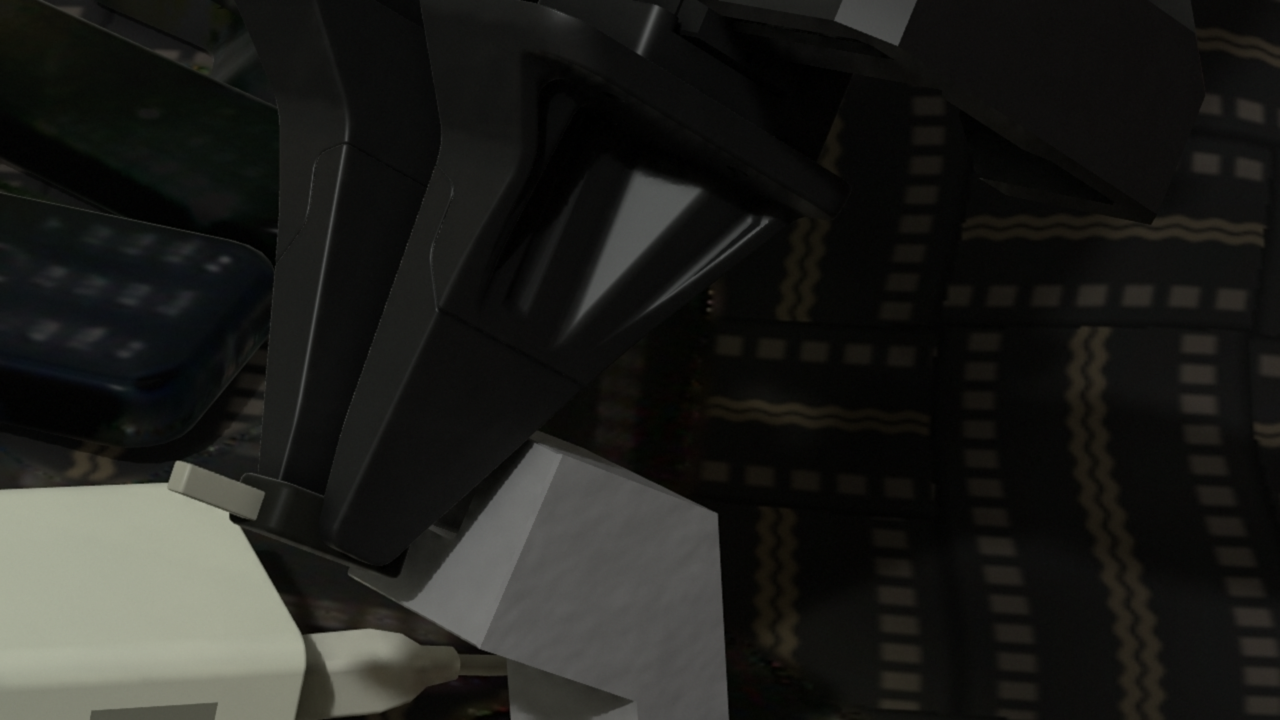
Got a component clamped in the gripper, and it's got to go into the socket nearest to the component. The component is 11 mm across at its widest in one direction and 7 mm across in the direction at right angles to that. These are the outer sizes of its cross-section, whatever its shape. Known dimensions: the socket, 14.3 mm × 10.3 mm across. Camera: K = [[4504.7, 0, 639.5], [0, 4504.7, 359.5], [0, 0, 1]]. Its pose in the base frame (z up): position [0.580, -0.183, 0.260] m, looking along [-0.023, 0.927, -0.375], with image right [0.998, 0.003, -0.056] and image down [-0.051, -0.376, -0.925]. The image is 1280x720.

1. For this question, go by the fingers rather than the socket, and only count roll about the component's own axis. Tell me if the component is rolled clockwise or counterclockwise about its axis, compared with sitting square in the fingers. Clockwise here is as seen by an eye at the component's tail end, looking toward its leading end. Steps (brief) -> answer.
Across its leading end, its midline runs from (379, 575) to (395, 526)
Square in the fingers, that would run from (378, 575) to (396, 526)
So it's rolled about 2° counterclockwise
=> counterclockwise
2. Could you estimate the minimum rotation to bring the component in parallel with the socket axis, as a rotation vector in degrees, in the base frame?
[0, -1, 0]
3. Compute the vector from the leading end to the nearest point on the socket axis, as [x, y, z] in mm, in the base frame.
[2.8, 5.2, 8.1]
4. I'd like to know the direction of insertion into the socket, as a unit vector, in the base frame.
[0.67, 0.50, -0.55]
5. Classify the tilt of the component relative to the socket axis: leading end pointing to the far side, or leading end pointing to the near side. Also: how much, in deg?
0 deg
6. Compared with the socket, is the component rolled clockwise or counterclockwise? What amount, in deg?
counterclockwise, 8 deg
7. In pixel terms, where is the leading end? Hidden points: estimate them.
(387, 551)
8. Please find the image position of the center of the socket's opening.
(439, 491)
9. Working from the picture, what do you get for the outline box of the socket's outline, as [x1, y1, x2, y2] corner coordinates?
[394, 440, 484, 542]
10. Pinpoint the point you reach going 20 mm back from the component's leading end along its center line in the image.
(276, 509)
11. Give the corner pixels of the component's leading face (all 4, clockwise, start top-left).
(371, 519), (421, 533), (404, 583), (354, 569)
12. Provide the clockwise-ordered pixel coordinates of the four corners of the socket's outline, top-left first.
(424, 440), (484, 471), (454, 542), (394, 510)
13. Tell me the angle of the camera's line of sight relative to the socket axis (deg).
51 deg
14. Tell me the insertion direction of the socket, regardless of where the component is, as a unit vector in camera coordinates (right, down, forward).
[0.70, 0.29, 0.66]
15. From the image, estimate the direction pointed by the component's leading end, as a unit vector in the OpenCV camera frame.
[0.69, 0.30, 0.66]
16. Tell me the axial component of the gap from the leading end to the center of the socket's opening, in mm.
6.2 mm
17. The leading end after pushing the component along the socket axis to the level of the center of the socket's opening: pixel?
(421, 562)
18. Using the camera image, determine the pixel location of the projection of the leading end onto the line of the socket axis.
(405, 478)
